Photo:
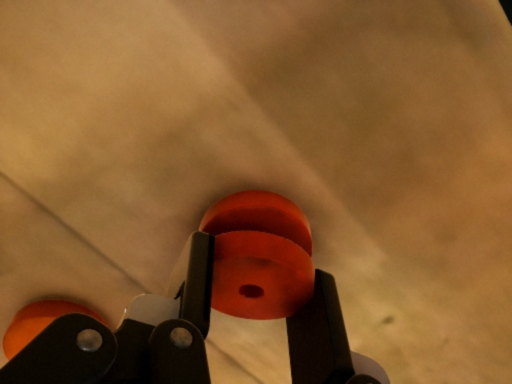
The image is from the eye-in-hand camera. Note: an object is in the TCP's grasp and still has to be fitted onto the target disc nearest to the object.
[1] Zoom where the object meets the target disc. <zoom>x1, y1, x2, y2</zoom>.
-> <zoom>140, 100, 390, 350</zoom>
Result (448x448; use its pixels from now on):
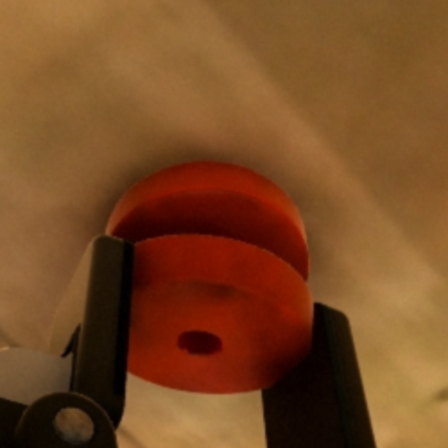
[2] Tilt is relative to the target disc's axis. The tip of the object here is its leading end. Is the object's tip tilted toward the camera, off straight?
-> Yes.
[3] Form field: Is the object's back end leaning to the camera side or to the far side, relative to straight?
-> The back end leans 16.0° to the far side.
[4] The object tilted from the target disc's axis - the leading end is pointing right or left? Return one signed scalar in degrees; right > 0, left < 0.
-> 6.9
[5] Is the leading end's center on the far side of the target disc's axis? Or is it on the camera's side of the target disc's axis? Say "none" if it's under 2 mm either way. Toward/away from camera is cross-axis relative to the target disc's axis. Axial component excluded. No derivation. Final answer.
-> none
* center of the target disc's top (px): [205, 273]
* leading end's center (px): [205, 296]
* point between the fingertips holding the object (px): [202, 305]
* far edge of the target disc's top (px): [207, 350]
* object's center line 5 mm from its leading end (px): [202, 321]
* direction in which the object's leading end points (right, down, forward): [0.10, -0.75, 0.65]
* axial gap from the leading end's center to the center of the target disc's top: 6.4 mm
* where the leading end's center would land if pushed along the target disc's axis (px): [204, 272]
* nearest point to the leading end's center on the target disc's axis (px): [206, 297]
